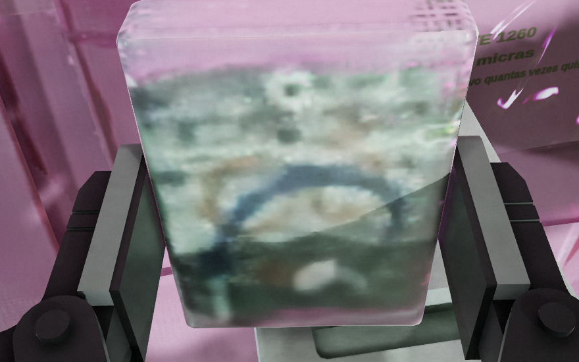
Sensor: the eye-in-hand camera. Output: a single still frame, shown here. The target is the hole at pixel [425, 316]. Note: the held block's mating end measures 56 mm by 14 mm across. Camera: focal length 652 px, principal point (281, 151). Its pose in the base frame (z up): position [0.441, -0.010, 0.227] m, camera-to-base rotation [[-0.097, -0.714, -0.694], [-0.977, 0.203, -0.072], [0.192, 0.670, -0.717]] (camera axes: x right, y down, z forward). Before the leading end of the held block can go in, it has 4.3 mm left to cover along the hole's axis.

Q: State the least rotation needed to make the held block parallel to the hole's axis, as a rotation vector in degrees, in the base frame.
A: [0, -1, -1]
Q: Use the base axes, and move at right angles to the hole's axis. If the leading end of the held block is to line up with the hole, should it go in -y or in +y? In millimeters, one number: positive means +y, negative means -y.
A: -29.3
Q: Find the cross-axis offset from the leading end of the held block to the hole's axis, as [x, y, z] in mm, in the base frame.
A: [-2.2, -29.3, 6.4]
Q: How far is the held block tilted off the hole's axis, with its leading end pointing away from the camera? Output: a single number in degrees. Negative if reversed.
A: -1
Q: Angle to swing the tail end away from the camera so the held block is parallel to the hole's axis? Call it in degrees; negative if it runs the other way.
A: -1
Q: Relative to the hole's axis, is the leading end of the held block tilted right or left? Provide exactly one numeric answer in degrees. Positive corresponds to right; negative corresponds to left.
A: 1
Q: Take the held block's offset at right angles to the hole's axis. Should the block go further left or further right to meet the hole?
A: right
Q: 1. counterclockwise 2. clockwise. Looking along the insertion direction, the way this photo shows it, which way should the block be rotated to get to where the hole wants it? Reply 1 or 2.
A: 1
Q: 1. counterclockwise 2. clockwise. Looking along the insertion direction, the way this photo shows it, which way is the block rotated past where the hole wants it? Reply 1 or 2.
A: 2
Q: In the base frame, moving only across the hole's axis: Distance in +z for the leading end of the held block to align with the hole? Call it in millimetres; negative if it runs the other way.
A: 6.4
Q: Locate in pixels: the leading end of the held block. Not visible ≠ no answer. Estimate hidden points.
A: (303, 306)
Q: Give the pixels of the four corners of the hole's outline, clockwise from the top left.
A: (306, 307), (523, 276), (548, 326), (317, 360)
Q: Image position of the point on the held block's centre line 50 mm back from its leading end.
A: (299, 154)
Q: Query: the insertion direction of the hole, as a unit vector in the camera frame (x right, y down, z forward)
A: [0.02, 0.73, 0.69]
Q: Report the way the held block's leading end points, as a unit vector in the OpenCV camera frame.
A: [0.04, 0.74, 0.67]
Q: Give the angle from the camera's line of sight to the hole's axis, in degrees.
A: 34°
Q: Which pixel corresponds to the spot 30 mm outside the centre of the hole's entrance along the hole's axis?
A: (443, 239)
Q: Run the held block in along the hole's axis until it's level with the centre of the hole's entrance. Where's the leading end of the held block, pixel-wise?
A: (303, 316)
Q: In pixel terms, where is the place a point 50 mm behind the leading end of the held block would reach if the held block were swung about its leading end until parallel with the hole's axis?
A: (302, 157)
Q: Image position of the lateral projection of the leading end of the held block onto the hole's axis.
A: (427, 306)
